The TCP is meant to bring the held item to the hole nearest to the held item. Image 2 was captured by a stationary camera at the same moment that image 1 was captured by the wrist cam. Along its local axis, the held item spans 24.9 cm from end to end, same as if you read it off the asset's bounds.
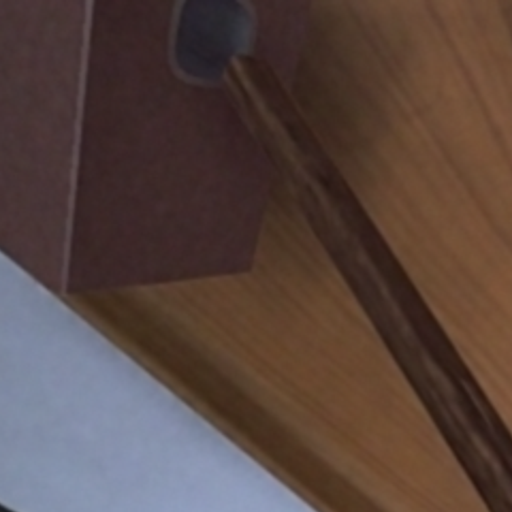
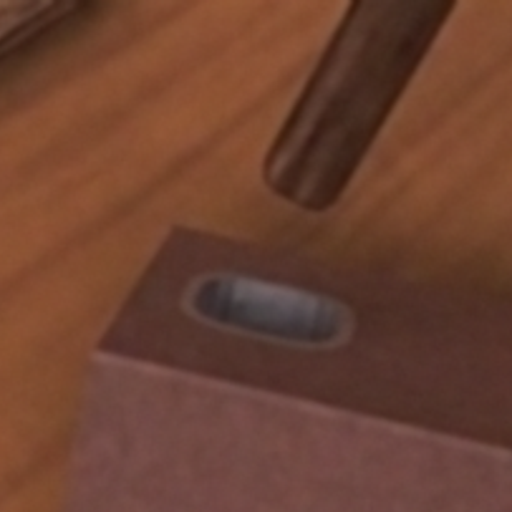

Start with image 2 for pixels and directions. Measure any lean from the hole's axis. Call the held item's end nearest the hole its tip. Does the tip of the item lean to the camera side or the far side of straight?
It leans to the far side, by 14.7°.
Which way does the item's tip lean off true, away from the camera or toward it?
Away
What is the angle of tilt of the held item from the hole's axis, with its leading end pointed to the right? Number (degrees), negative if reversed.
-15.7
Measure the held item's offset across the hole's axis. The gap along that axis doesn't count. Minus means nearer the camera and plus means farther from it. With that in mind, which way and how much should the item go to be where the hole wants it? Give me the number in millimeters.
+4.5 mm
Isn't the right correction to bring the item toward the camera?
No
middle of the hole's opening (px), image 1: (214, 38)
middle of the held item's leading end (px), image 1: (245, 72)
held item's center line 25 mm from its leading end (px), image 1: (333, 211)
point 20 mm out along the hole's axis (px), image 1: (322, 106)
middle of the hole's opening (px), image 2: (268, 309)
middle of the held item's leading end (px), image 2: (297, 184)
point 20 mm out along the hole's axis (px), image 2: (329, 42)
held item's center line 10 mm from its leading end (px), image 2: (365, 66)
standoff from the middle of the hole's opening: 11.0 mm
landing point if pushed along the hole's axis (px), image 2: (264, 328)
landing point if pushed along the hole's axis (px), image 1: (185, 34)
